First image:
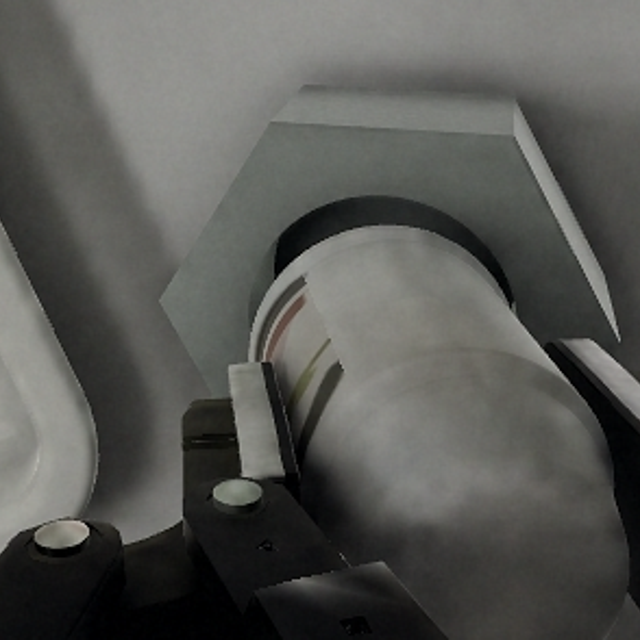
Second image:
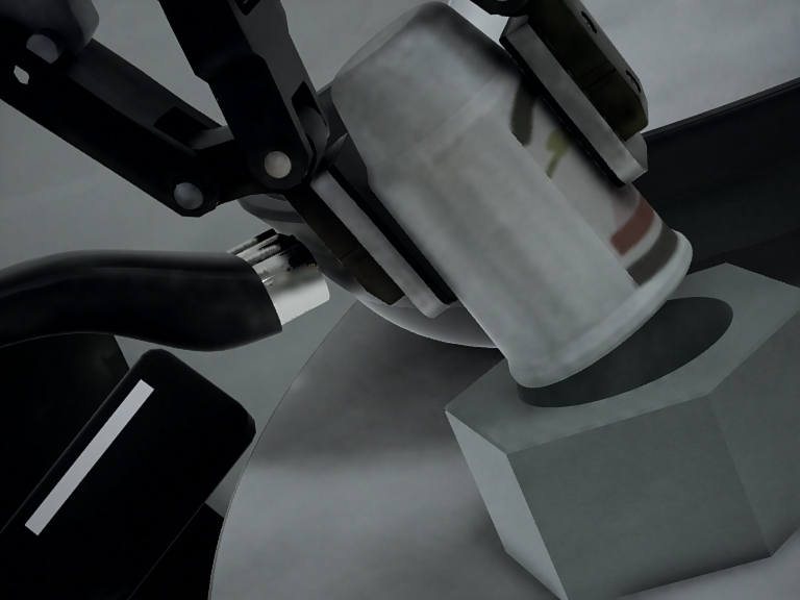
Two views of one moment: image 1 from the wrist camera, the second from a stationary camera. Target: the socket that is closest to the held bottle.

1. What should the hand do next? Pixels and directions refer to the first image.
Tilt the held bottle's tail end 15° left and 6° farther from the camera, pivoting on its leading end. Move the held bottle 1.4 mm left and 1.5 mm closer to the camera. Then slide it straight in.

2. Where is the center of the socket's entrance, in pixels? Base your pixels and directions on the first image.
[379, 323]

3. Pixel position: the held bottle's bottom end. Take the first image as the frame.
[380, 350]

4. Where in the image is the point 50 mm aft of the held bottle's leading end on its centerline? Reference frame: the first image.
[456, 497]

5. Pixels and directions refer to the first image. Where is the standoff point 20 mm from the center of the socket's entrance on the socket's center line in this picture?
[365, 372]

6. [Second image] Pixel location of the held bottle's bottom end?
[605, 315]

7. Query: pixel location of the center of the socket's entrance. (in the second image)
[623, 350]

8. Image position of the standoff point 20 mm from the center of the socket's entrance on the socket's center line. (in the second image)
[587, 261]

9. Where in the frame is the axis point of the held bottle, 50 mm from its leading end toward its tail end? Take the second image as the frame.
[448, 123]

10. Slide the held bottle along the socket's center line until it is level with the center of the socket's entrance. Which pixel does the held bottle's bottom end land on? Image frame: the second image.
[619, 348]

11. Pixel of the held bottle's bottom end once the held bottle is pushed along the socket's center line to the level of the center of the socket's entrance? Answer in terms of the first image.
[384, 333]

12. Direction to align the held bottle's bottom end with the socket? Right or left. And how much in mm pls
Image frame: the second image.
Right, 0.6 mm

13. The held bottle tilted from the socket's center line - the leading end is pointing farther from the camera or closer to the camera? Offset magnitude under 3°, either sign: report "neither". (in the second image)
neither
